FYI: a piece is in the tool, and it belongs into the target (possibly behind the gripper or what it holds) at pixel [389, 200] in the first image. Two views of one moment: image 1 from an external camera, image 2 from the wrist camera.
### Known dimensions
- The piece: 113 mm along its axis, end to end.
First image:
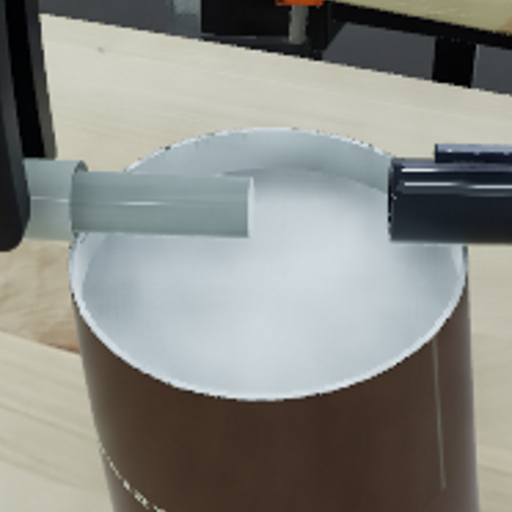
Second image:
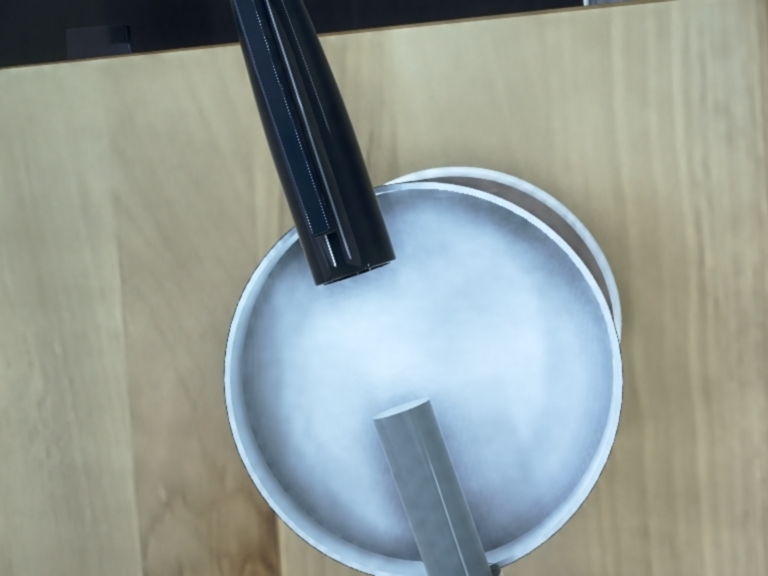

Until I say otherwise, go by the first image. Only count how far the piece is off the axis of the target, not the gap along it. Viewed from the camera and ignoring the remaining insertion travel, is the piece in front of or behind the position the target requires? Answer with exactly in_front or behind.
behind
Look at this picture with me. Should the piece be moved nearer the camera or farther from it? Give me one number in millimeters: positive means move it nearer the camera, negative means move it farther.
+1.9 mm
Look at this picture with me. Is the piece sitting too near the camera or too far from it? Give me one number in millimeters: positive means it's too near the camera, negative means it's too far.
-1.9 mm
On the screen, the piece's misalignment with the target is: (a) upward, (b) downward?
(b) downward
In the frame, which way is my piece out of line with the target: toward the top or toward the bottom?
bottom
